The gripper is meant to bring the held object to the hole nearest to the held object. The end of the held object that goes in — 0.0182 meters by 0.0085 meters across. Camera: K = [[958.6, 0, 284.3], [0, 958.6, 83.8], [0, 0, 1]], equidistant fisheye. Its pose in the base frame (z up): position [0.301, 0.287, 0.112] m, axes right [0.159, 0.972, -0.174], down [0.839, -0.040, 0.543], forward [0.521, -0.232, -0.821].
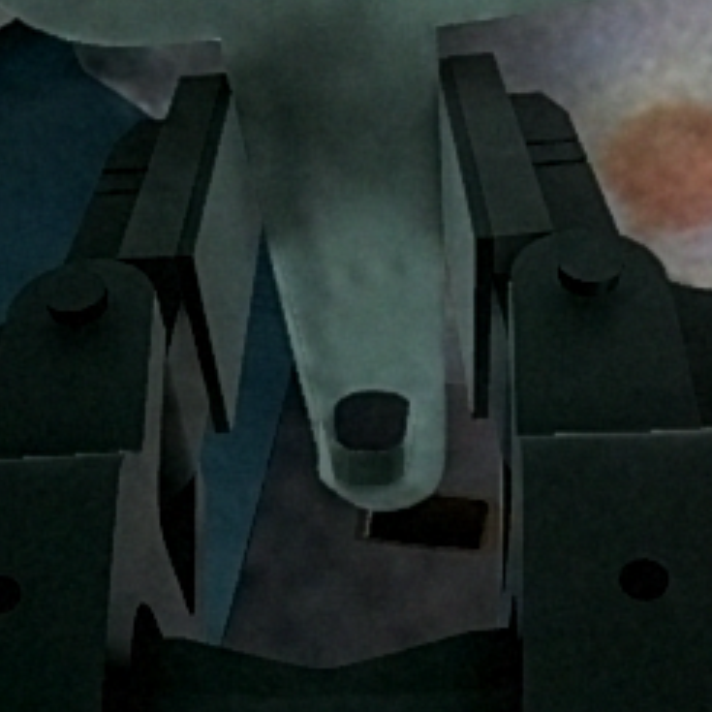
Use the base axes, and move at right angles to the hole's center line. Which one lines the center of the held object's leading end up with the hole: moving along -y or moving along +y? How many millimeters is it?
7 mm +y
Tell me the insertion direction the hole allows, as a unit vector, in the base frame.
[0.99, -0.14, 0.00]
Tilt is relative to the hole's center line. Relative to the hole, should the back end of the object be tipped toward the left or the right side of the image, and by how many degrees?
Toward the right side, 8 degrees
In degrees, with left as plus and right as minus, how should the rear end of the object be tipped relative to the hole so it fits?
-8°
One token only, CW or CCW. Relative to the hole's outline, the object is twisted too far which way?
CCW
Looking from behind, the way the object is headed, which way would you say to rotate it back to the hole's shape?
Clockwise.
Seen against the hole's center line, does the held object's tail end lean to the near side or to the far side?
far side
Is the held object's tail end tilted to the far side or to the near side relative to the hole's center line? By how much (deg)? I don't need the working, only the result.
4° to the far side
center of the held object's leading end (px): (388, 493)
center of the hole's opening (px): (429, 519)
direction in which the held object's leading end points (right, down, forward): [0.13, 0.88, 0.46]
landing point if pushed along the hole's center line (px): (385, 520)
